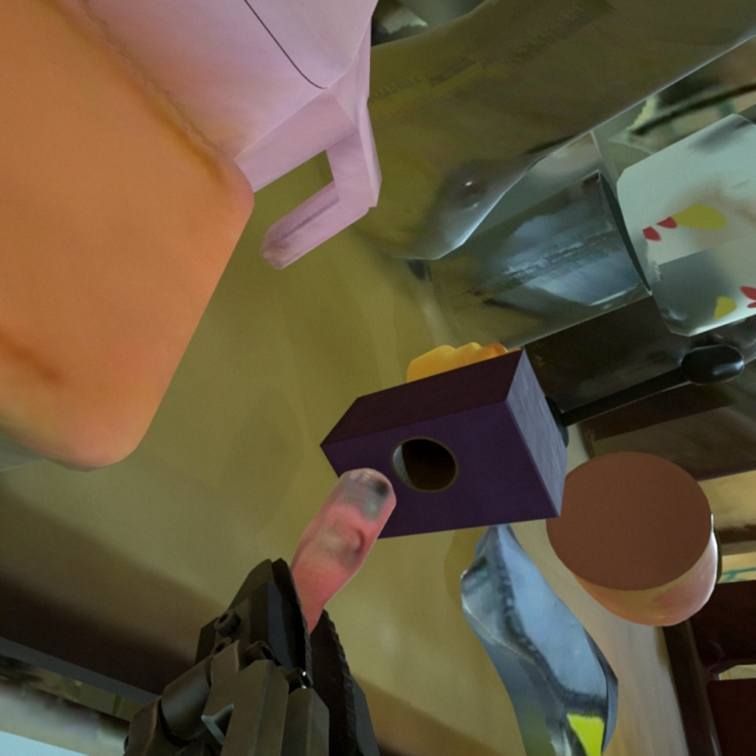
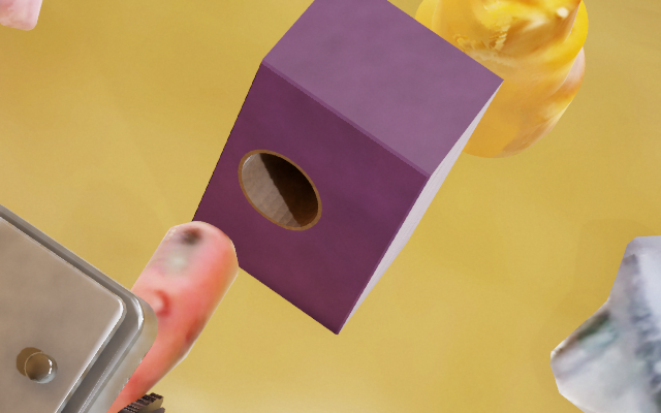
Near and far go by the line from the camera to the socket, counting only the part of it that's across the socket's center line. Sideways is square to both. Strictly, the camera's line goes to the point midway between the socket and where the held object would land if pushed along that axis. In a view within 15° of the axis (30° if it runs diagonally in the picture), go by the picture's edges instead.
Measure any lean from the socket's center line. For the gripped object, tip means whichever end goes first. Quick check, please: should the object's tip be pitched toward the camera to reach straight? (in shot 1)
No

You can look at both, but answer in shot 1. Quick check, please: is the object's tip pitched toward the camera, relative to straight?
Yes

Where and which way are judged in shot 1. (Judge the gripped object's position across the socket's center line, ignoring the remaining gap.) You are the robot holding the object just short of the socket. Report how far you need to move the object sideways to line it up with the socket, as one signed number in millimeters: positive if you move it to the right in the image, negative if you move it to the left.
+13.7 mm
